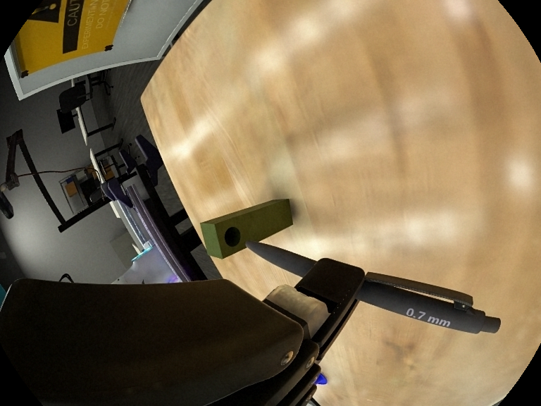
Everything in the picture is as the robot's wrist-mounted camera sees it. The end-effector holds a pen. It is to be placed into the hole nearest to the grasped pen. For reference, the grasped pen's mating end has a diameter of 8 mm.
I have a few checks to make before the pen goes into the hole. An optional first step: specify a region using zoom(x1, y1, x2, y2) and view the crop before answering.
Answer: zoom(200, 190, 300, 290)
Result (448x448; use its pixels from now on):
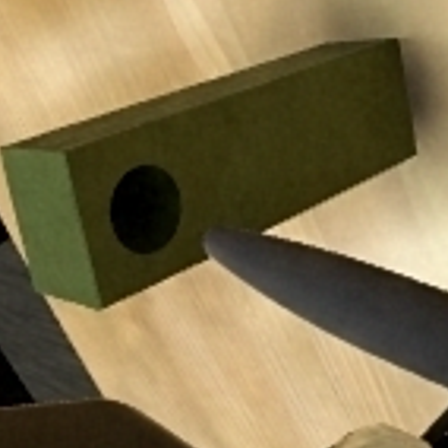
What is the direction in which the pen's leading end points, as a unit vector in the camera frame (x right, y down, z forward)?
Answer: [-0.72, -0.14, 0.68]
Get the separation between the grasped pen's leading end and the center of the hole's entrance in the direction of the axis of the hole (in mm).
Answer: 13
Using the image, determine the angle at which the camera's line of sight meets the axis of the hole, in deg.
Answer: 37
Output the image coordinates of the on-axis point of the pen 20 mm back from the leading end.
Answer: (317, 284)
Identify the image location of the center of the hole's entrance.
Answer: (146, 209)
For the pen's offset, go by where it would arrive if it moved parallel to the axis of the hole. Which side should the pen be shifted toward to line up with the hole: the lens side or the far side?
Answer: the lens side
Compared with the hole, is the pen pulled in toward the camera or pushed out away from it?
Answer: Pushed out
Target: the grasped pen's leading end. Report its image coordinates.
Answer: (212, 239)
